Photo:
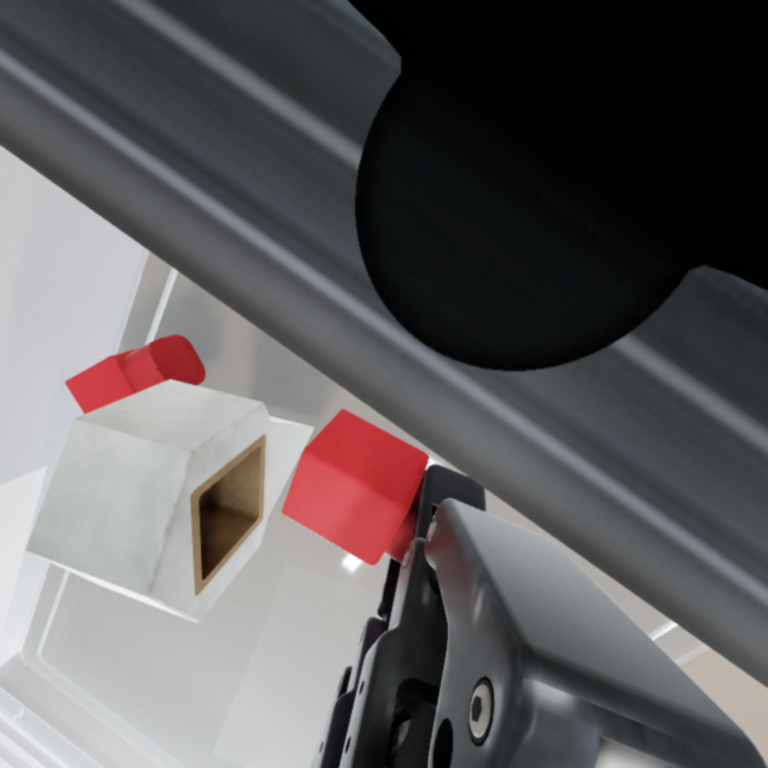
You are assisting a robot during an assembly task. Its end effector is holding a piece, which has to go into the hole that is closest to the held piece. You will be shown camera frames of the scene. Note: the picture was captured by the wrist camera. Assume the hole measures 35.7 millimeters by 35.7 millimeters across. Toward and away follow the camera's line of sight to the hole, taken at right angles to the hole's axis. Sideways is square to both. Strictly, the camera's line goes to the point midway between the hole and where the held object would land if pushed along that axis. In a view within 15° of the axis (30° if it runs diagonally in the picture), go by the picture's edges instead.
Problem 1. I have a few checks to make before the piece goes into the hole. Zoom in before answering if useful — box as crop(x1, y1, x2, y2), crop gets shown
crop(120, 290, 510, 680)
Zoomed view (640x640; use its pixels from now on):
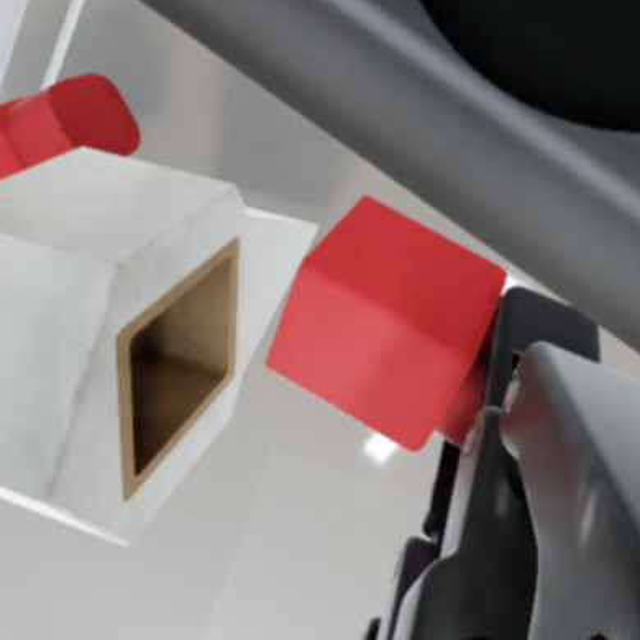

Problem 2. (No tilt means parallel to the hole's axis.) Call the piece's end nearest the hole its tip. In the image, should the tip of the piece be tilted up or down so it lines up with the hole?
down

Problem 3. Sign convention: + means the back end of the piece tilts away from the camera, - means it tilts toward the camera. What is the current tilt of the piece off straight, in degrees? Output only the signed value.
+8.6

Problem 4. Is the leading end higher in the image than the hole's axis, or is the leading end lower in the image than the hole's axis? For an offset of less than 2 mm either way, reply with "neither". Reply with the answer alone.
Higher

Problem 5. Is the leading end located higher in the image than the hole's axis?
Yes

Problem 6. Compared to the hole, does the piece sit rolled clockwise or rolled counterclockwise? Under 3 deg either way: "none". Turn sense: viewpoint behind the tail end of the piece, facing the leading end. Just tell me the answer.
Counterclockwise

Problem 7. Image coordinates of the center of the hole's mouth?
[186, 359]

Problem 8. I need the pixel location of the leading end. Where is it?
[316, 276]

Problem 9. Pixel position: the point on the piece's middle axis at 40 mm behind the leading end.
[474, 365]

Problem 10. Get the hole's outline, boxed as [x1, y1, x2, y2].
[129, 253, 230, 479]

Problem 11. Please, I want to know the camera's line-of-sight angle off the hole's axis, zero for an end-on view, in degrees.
63.8 deg

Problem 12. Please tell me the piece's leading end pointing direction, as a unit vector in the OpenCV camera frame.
[-0.88, -0.46, 0.12]

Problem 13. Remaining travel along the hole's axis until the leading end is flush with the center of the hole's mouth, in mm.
23.9 mm

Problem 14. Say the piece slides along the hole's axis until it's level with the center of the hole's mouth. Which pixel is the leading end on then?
[222, 250]

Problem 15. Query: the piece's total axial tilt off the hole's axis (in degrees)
15.3 deg
